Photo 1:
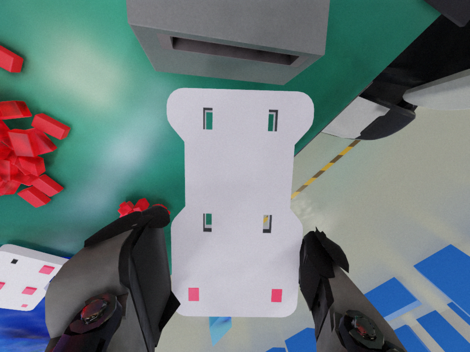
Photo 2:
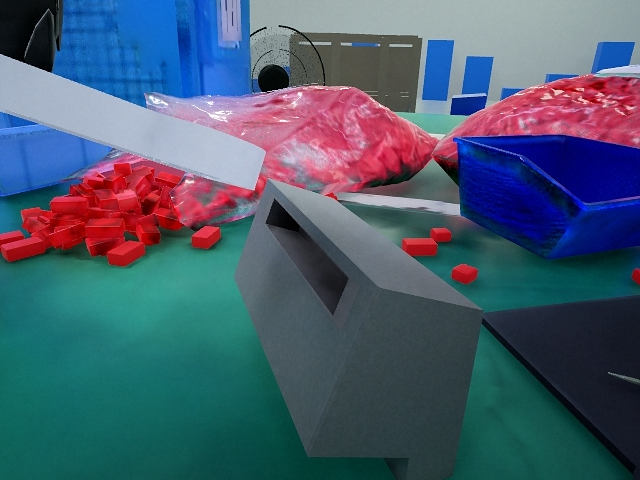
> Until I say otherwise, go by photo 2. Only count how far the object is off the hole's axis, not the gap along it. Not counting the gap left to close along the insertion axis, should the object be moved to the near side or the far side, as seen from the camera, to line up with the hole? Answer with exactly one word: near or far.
far
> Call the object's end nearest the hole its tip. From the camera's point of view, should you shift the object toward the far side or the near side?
The far side
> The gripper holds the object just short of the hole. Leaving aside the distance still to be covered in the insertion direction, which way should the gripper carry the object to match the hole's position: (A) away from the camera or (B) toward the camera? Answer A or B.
A
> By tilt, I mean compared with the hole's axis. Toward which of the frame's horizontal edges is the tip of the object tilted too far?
Toward the bottom edge
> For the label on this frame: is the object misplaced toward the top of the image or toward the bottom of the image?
Top
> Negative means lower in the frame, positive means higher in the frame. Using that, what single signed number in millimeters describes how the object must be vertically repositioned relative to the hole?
-17.5 mm
